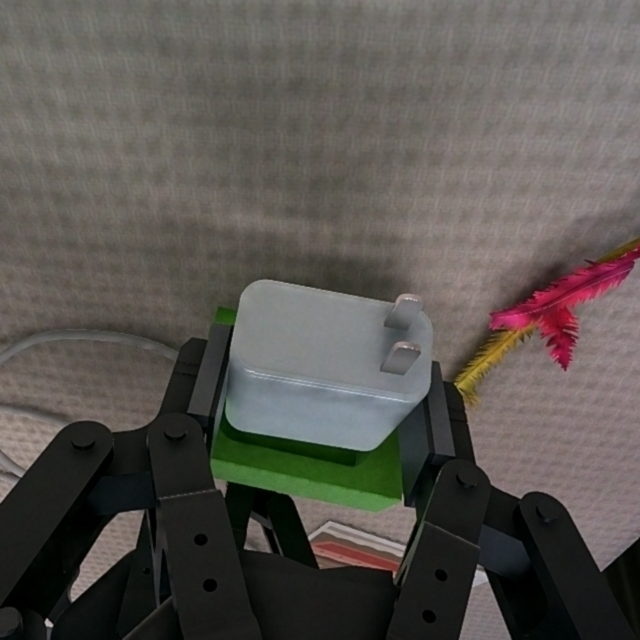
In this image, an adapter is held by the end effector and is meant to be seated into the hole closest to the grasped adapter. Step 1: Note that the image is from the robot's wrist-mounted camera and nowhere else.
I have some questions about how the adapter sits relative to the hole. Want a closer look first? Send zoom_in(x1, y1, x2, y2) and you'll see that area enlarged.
zoom_in(180, 260, 460, 540)
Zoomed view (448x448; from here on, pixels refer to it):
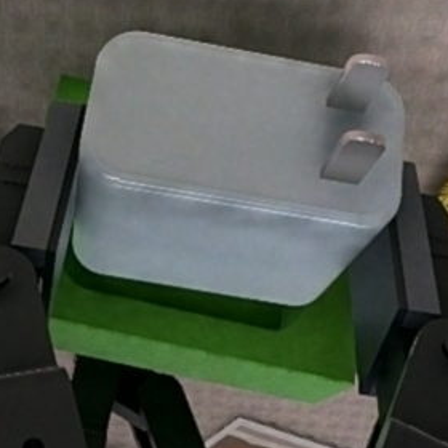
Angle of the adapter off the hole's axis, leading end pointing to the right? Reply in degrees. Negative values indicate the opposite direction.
4
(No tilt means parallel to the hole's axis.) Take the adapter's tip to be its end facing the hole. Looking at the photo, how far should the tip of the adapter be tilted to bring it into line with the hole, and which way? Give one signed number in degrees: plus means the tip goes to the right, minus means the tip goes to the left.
-4°
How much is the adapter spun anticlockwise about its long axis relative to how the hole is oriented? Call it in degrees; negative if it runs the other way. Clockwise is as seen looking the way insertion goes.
2
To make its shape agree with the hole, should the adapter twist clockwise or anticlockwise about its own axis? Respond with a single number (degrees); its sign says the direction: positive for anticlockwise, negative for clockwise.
-2
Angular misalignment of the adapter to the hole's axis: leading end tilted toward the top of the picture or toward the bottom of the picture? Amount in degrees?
1° down
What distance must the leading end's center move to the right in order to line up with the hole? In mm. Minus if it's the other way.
0.0
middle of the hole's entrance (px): [191, 243]
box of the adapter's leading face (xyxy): [67, 144, 331, 312]
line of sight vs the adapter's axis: 20°
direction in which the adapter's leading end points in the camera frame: [-0.16, 0.43, 0.89]
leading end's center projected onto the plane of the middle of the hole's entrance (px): [191, 244]
